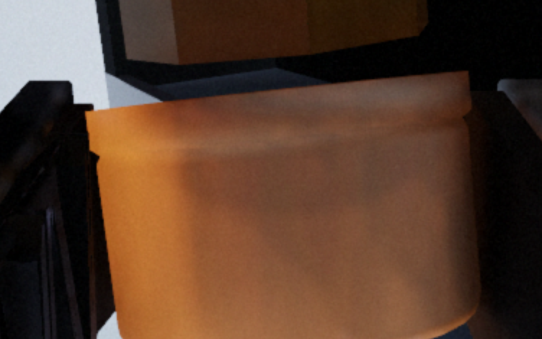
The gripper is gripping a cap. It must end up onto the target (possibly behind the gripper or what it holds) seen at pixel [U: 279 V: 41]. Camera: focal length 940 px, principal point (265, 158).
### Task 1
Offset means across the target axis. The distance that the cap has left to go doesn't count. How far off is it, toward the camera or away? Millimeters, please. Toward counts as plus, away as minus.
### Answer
+2.8 mm

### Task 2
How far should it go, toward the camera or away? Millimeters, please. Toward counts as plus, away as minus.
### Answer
-2.8 mm

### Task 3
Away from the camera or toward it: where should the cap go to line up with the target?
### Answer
Away from it

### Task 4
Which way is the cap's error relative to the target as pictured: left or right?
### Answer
Left

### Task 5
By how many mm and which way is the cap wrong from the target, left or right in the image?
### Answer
0.7 mm left

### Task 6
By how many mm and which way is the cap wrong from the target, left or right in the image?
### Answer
0.7 mm left

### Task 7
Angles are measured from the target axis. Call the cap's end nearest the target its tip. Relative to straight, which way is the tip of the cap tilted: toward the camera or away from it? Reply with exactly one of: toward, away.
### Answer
away

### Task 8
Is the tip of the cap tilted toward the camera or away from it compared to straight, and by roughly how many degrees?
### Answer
Away from the camera, 10°

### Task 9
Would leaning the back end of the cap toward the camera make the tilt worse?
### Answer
Yes
